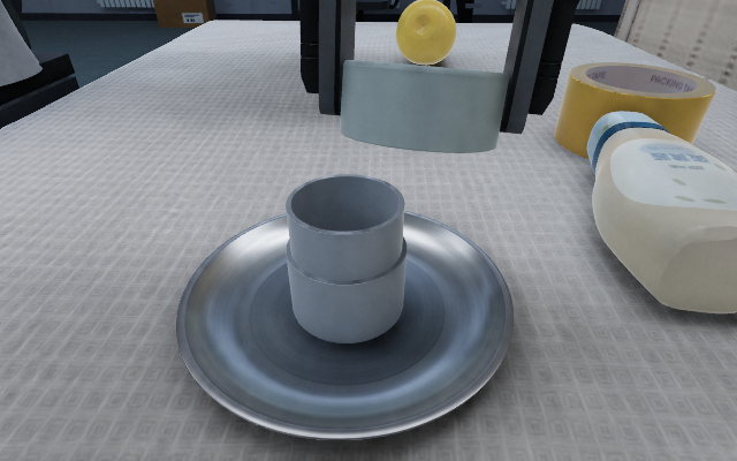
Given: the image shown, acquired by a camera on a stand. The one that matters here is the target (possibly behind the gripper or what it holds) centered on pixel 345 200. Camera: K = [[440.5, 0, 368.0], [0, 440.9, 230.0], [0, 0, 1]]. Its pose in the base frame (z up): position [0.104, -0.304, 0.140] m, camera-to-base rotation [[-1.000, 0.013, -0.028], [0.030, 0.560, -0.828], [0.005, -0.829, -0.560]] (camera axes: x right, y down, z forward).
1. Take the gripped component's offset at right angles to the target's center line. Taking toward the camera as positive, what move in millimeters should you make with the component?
-5.7 mm
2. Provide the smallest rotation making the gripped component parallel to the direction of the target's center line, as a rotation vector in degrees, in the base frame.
[-13, 5, 0]
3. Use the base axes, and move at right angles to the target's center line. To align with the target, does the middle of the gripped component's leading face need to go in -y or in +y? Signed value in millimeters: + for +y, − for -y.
-7.2
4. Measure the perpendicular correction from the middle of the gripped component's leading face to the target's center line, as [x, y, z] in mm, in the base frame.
[24.6, -7.2, 0.0]
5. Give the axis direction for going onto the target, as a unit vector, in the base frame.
[0.00, 0.00, -1.00]
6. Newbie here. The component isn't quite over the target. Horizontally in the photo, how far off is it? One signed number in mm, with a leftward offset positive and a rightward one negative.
-24.9 mm
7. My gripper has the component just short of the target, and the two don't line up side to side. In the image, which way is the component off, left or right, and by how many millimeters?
Right, 24.9 mm
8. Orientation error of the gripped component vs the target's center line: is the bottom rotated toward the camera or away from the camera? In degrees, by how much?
14° toward
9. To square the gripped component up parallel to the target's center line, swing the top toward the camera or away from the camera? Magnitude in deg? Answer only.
14° toward
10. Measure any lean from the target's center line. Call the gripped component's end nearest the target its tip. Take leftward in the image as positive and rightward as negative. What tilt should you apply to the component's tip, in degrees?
-4°
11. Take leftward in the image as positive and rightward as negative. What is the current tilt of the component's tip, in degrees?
4°
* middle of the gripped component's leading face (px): (417,137)
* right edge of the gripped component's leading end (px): (494,144)
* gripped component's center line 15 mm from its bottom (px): (422,90)
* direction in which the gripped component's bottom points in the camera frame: [-0.08, 0.93, 0.35]
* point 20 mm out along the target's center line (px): (344,151)
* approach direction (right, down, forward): [-0.01, 0.83, 0.56]
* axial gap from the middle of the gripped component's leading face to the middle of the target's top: 28.1 mm
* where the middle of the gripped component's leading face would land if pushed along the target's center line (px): (412,209)
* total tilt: 14°
